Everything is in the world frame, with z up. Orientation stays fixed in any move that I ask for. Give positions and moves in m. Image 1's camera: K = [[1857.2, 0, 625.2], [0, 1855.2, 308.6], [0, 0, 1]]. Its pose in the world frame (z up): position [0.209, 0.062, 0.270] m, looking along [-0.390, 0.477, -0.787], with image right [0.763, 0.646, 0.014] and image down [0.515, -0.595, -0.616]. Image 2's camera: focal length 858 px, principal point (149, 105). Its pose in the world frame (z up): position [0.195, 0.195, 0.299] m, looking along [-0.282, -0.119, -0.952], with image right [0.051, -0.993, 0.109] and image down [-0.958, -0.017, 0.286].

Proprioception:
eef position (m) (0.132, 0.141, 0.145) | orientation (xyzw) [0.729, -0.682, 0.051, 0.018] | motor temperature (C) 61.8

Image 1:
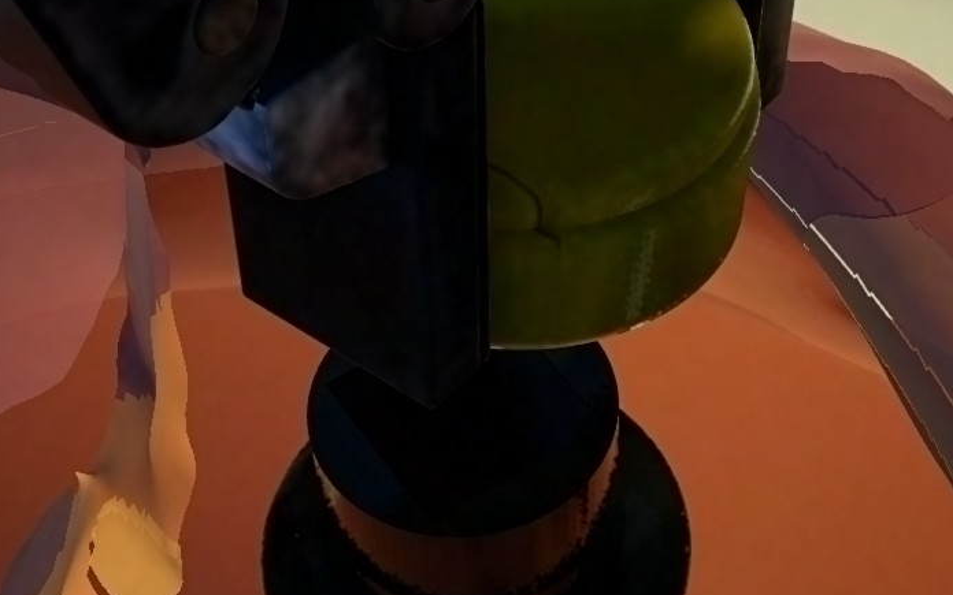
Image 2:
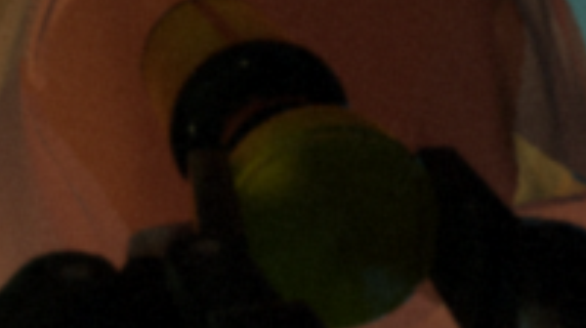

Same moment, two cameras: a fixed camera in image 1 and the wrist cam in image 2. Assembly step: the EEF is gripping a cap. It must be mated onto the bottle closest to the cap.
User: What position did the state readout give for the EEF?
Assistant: (0.132, 0.141, 0.145)
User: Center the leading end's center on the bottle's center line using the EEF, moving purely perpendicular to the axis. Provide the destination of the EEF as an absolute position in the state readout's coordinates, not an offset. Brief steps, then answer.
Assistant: Now at (0.132, 0.141, 0.145)
Move by (-0.006, -0.004, 0.000)
x: 0.132 - 0.006 = 0.126
y: 0.141 - 0.004 = 0.137
z: 0.145 + 0.000 = 0.145
So: (0.126, 0.137, 0.145)
